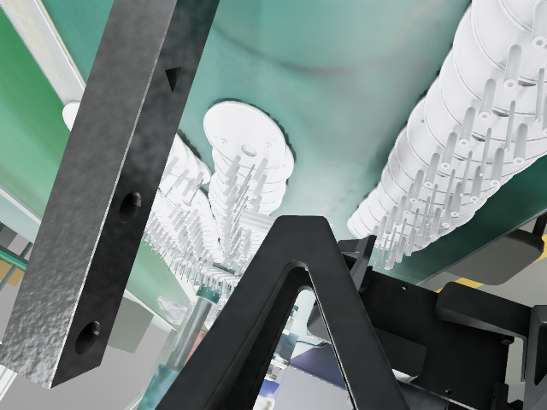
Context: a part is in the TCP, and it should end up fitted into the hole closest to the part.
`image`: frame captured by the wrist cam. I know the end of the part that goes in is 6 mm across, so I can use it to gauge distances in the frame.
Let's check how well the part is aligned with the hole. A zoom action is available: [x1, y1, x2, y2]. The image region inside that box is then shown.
[70, 90, 310, 330]
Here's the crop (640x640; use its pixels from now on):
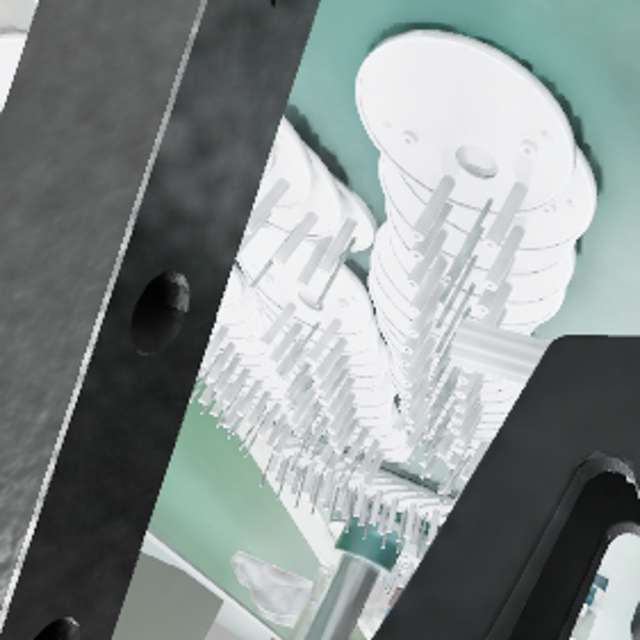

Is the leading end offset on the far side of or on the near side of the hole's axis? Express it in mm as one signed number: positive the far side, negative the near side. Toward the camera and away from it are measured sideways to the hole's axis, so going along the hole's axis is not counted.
6

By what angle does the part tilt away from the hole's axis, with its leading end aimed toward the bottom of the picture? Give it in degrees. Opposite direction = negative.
3.4

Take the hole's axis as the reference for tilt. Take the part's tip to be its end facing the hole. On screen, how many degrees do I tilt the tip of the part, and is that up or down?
3.4°, up
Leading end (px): (459, 341)
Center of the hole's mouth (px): (161, 313)
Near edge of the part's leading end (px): (452, 338)
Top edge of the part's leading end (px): (466, 318)
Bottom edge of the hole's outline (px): (144, 356)
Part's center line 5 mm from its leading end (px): (498, 352)
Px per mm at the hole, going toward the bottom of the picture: 8.1
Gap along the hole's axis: 36 mm
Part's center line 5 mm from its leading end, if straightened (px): (497, 354)
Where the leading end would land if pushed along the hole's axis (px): (212, 257)
